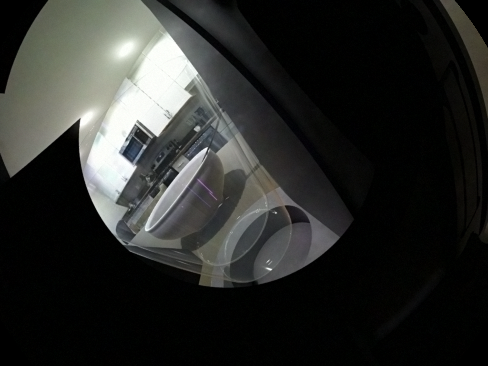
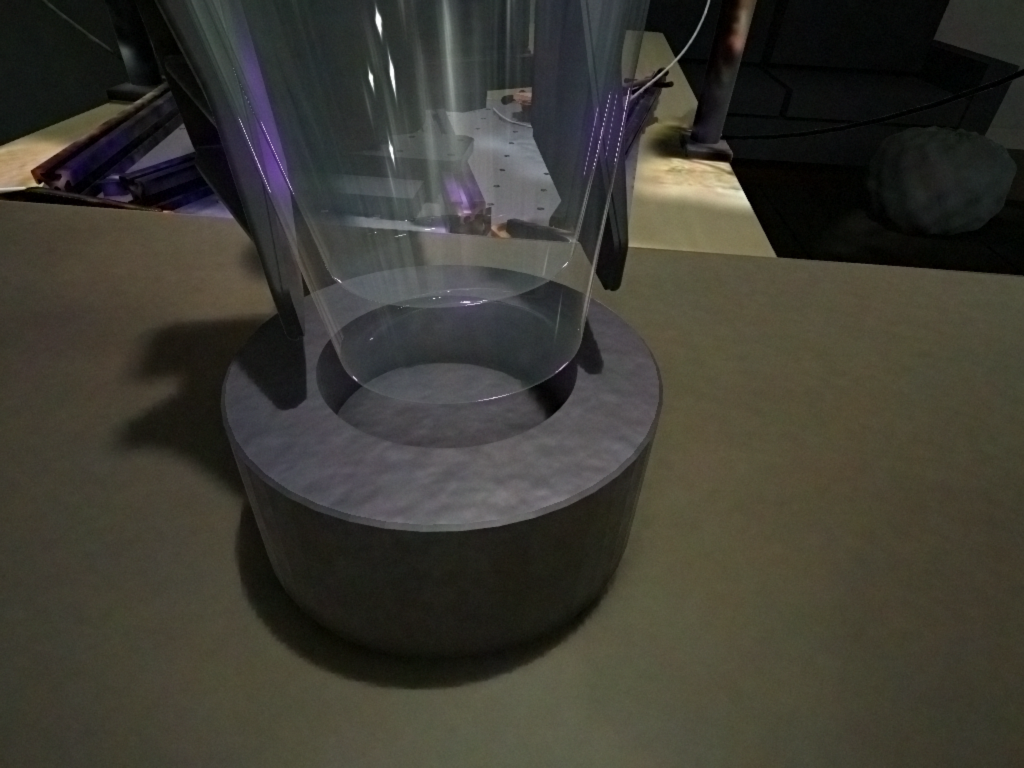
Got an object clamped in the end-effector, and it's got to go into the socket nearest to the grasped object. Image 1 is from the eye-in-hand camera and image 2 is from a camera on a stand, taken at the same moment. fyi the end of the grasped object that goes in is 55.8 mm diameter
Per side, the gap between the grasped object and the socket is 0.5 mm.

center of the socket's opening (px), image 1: (265, 248)
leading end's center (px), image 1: (252, 240)
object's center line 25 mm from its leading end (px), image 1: (220, 216)
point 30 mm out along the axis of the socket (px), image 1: (224, 219)
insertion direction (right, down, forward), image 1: [0.69, 0.61, 0.38]
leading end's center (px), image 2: (462, 341)
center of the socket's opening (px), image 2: (449, 358)
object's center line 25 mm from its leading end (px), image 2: (450, 223)
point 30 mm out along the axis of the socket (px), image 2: (445, 230)
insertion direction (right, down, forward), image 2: [-0.04, 0.79, 0.61]
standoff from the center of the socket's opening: 7.1 mm
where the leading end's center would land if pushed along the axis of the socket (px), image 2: (462, 369)
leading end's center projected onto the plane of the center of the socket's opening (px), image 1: (260, 245)
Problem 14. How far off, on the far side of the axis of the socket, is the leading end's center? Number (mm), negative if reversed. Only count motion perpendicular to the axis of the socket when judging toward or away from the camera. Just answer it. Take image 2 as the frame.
-4.0
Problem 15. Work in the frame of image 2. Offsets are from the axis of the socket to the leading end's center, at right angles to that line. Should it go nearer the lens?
No
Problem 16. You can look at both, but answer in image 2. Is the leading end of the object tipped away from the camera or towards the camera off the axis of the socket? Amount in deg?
6° towards
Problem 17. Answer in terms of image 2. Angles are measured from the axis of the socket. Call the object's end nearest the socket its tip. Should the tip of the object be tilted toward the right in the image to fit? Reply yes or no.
no
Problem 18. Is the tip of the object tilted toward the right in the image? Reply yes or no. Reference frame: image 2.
yes
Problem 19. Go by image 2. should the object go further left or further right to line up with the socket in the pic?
further left
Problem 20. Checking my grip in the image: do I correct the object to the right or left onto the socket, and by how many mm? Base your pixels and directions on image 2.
Left, 2.9 mm
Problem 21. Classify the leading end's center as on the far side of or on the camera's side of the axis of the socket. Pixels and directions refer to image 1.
far side
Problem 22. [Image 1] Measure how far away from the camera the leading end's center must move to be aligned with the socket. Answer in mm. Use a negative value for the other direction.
-4.9
